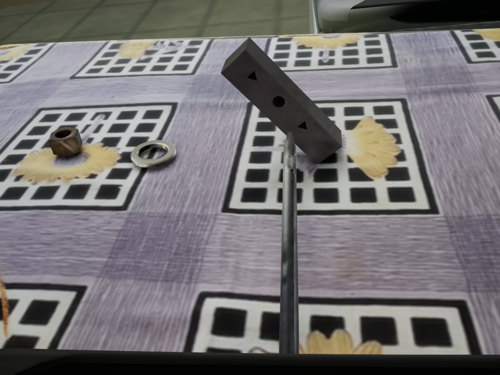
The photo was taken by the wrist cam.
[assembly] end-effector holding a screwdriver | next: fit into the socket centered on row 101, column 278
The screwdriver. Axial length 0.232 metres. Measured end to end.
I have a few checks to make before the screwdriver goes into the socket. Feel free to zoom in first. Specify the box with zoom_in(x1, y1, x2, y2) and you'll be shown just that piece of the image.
zoom_in(250, 70, 350, 170)
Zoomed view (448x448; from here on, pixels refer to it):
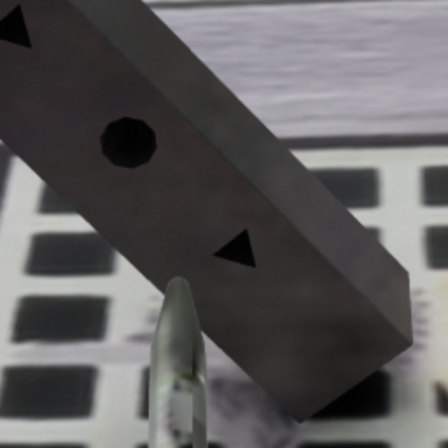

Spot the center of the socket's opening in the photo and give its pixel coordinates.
(128, 143)

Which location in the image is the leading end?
(178, 285)

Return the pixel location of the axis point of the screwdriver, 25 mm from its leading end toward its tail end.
(174, 403)

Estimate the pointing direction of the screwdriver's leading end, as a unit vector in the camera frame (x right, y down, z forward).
[0.08, -0.60, 0.79]

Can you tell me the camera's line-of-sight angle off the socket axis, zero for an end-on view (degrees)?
27°

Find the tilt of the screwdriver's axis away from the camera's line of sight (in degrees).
31°

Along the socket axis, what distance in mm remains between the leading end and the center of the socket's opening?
30 mm

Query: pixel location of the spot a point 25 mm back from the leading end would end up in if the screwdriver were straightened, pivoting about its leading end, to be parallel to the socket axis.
(165, 404)

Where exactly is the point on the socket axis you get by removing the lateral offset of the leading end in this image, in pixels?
(109, 262)

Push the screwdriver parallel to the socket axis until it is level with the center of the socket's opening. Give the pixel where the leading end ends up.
(191, 164)

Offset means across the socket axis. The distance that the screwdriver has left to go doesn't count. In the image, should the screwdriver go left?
Yes

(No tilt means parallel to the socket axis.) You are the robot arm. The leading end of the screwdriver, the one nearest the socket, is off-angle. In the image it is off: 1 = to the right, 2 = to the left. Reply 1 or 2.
2

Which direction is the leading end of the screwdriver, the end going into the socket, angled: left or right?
left

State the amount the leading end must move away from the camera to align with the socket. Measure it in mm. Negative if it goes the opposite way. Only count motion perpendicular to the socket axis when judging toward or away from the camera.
-2

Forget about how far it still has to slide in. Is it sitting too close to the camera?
No
